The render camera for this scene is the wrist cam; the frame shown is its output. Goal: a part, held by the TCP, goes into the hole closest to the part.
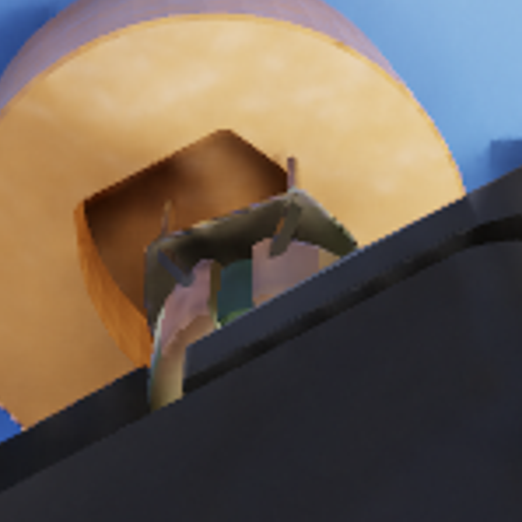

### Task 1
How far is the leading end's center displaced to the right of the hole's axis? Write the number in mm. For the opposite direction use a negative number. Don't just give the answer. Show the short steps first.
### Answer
Leading end at [272, 280], hole at [216, 280]
Gap along the axis ≈ 1.4 mm
Pushed straight in, it lands at [271, 276]
Its miss has a component of 55.0 px right
Scale that way ≈ 7.98 px/mm
Offset = 55.0 / 7.98 = 6.9 mm
Answer: 6.9
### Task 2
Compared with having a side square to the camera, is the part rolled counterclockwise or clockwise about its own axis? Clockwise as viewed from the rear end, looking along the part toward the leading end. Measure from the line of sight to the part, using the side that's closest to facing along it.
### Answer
Counterclockwise
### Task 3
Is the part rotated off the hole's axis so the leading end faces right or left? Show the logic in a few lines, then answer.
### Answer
Leading end at [272, 280]
10 mm back along its center line: [273, 320]
If it were straight, that would be at [282, 316]
The difference has a component of 9.3 px left
At about 8.52 px/mm, that's 9.3 / 8.52 = 1.1 mm
Its rear end leans asin(1.1 / 10) = 6° that way, so its leading end points right
Answer: Right
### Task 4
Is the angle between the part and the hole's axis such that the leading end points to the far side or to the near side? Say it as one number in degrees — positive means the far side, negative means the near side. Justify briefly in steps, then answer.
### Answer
If it were straight, the part would be seen about 25° from end-on
It's seen about 27° from end-on
Its rear end leans 27 - 25 = 2° to the far side, so its leading end points to the near side
Answer: -2
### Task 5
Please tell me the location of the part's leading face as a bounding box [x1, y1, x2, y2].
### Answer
[163, 154, 374, 393]
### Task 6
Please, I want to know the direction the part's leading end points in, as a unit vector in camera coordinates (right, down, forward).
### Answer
[-0.02, -0.50, 0.87]
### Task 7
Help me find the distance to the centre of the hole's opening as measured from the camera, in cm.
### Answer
15.1 cm
